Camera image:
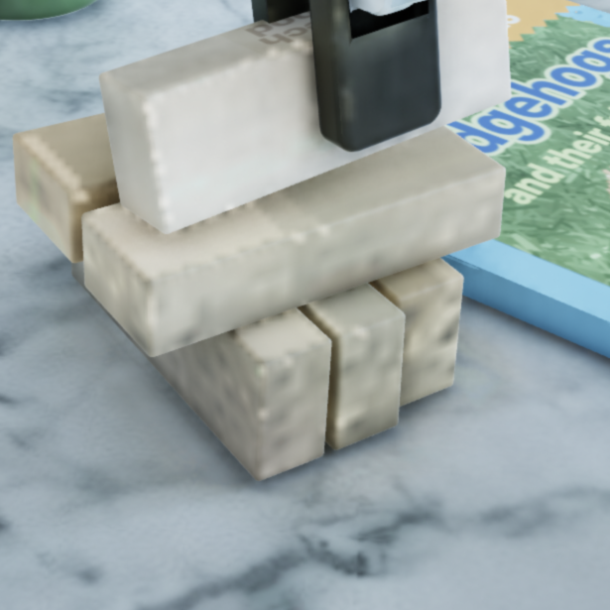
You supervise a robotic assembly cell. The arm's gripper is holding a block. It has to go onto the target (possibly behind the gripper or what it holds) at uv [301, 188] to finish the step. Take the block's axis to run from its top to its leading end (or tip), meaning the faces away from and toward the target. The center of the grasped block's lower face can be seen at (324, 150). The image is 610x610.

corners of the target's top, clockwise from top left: (75, 212), (427, 110), (511, 166), (148, 283)
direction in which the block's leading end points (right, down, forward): [0.08, 0.90, 0.42]
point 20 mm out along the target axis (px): (305, 88)
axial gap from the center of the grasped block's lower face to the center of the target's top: 6.7 mm
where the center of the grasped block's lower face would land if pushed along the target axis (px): (323, 183)
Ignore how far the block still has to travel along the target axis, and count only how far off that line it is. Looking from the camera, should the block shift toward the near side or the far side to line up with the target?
Near side
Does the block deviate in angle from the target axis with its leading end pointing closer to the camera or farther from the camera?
closer
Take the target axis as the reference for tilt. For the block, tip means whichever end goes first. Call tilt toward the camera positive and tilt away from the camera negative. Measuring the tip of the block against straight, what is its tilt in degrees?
+3°
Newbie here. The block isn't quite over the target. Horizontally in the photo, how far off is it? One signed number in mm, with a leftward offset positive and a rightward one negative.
-3.9 mm
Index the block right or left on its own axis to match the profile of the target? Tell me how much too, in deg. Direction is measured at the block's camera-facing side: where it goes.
left, 1°
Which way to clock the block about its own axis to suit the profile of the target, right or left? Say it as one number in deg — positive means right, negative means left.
-1
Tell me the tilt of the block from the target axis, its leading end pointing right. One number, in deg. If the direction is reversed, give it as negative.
7
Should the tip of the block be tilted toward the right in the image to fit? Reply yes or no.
no
